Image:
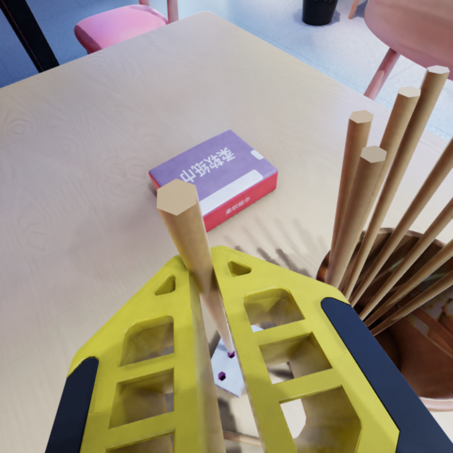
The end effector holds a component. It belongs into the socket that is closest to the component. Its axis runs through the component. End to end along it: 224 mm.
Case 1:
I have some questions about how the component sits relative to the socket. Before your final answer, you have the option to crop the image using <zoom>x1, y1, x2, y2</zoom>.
<zoom>180, 310, 280, 410</zoom>
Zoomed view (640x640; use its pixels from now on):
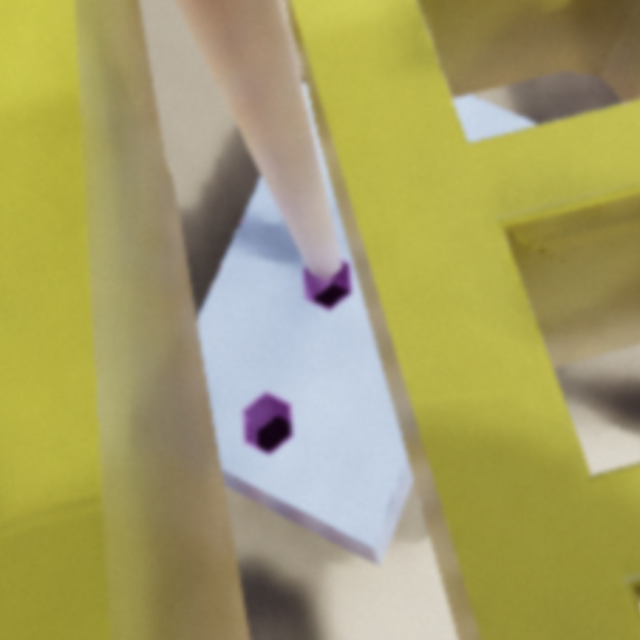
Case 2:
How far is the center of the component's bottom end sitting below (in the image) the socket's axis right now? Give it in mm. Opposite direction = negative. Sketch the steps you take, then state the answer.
Leading end at (324, 260), socket at (327, 280)
Gap along the axis ≈ 2.2 mm
Pushed straight in, it lands at (325, 263)
Its miss has a component of 17.2 px toward the top of the picture
Scale that way ≈ 8.21 px/mm
Offset = 17.2 / 8.21 = 2.1 mm
=> -2.1
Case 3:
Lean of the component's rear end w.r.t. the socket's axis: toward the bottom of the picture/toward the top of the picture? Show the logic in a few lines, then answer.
Leading end at (324, 260)
50 mm back along its center line: (305, 204)
If it were straight, that would be at (301, 166)
The difference has a component of 37.2 px toward the bottom of the picture
At about 9.75 px/mm, that's 37.2 / 9.75 = 3.8 mm
Its rear end leans asin(3.8 / 50) = 4° that way, so its leading end points toward the top of the picture
=> Down
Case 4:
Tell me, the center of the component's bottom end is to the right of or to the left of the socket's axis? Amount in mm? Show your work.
Leading end at (324, 260), socket at (327, 280)
Gap along the axis ≈ 2.2 mm
Pushed straight in, it lands at (325, 263)
Its miss has a component of 1.7 px to the left
Scale that way ≈ 7.68 px/mm
Offset = 1.7 / 7.68 = 0.2 mm
=> 0.2 mm left
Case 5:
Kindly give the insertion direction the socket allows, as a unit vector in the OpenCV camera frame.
[0.06, 0.55, 0.83]
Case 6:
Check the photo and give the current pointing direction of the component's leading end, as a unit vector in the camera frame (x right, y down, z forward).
[0.05, 0.48, 0.87]
